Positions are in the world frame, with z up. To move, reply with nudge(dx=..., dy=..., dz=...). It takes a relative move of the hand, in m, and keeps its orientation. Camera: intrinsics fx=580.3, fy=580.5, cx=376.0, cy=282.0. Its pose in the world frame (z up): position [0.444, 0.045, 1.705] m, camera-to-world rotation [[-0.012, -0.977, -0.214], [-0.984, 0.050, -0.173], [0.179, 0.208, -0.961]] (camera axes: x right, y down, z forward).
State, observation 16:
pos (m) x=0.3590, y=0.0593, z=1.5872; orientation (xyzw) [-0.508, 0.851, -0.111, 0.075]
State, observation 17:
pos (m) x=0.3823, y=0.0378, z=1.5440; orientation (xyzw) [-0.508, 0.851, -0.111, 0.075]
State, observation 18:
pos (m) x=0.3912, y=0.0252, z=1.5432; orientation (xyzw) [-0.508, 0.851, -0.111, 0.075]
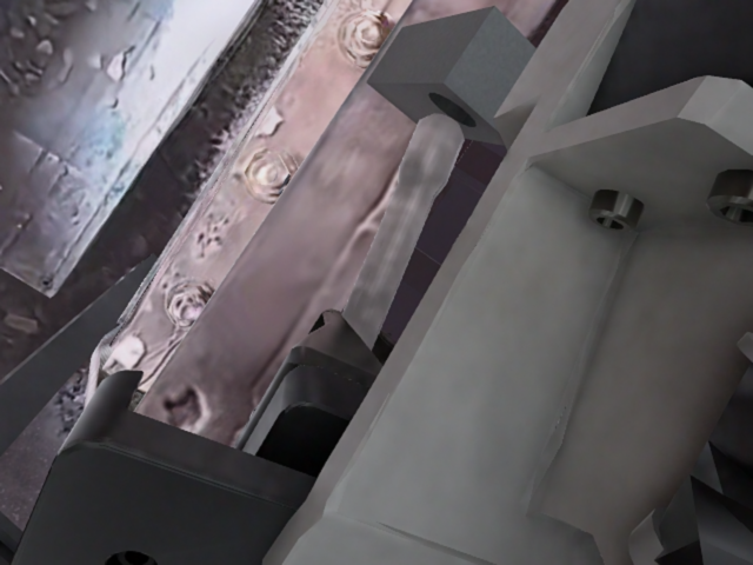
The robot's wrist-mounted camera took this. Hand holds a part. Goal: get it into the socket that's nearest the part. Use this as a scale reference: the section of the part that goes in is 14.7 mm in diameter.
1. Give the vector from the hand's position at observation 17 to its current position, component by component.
x=0.0089, y=-0.0126, z=-0.0008
